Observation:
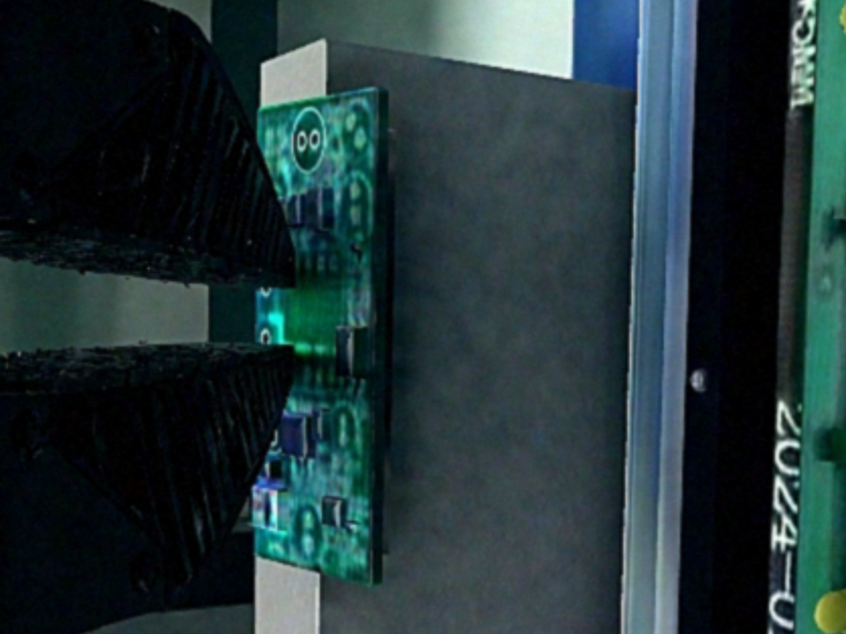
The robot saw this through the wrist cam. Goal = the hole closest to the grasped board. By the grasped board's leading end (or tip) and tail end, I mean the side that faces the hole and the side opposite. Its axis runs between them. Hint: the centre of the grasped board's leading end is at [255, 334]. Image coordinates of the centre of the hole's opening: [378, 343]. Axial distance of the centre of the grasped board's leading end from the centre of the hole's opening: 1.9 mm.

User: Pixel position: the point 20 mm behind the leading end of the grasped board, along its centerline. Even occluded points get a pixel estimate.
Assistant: [326, 337]

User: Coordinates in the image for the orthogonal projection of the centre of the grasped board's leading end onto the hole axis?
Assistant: [383, 344]

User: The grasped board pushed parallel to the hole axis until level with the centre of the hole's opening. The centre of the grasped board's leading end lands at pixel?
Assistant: [251, 334]

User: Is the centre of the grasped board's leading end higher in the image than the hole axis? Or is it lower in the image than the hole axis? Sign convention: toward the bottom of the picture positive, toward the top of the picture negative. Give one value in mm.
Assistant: 0

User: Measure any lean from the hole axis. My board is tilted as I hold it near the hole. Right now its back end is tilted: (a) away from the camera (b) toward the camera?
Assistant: a

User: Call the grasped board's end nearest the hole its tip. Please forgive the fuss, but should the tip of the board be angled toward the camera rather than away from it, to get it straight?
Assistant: No

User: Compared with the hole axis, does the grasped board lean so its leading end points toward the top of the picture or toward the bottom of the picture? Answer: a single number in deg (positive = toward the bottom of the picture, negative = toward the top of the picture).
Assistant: +1

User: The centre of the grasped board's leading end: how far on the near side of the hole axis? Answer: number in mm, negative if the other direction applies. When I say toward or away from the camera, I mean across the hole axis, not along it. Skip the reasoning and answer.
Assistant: +20

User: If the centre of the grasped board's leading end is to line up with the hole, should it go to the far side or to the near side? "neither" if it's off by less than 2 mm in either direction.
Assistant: far side

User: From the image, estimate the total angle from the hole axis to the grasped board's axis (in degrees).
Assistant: 10
